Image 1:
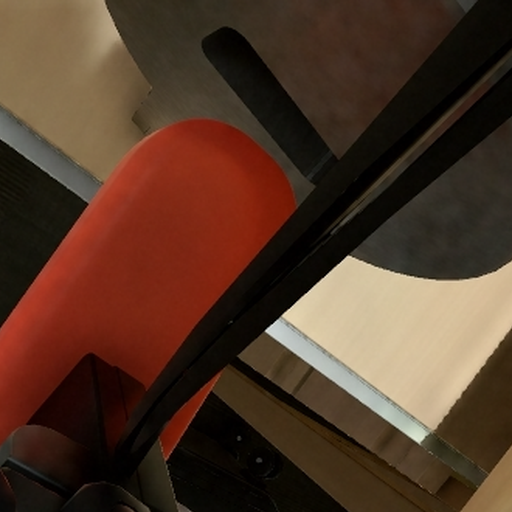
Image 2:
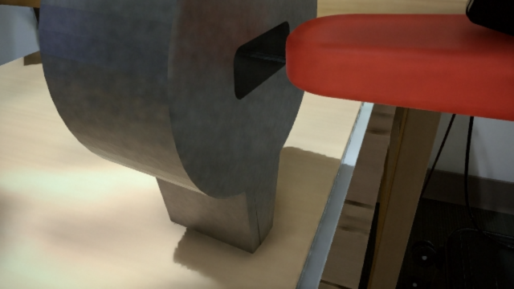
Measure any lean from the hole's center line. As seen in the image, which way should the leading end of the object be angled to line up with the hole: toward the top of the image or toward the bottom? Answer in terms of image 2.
top
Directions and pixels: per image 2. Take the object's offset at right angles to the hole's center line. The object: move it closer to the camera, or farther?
Farther
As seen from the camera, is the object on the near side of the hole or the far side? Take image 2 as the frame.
near
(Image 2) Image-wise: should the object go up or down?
Down
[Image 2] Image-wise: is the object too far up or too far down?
Too far up
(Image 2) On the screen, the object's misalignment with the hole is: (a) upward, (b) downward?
(a) upward
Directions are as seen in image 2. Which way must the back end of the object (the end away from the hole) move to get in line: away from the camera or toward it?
Toward it
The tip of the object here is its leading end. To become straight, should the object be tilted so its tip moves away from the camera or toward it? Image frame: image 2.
It should be tilted so its tip moves away from the camera.
